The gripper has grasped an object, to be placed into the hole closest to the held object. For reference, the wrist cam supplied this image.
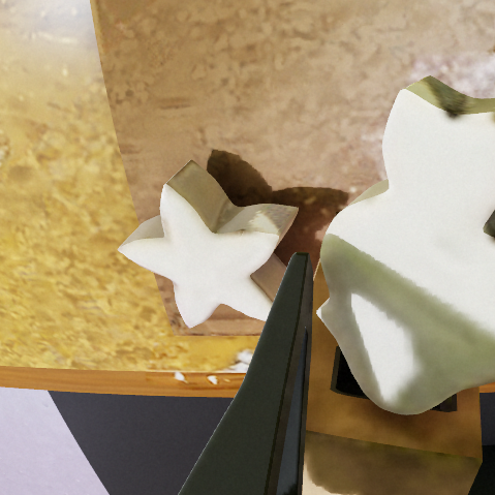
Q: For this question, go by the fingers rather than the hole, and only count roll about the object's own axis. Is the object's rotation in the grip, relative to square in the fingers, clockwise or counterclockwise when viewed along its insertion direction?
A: Clockwise

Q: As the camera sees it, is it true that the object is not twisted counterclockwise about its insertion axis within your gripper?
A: Yes

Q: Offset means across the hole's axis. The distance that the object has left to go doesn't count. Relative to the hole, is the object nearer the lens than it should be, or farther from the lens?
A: Nearer

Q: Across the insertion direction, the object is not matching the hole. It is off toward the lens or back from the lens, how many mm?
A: Toward the lens, 10 mm.

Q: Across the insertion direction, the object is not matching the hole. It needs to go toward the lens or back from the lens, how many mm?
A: Back from the lens, 10 mm.

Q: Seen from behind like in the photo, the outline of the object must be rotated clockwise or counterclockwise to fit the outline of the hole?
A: counterclockwise
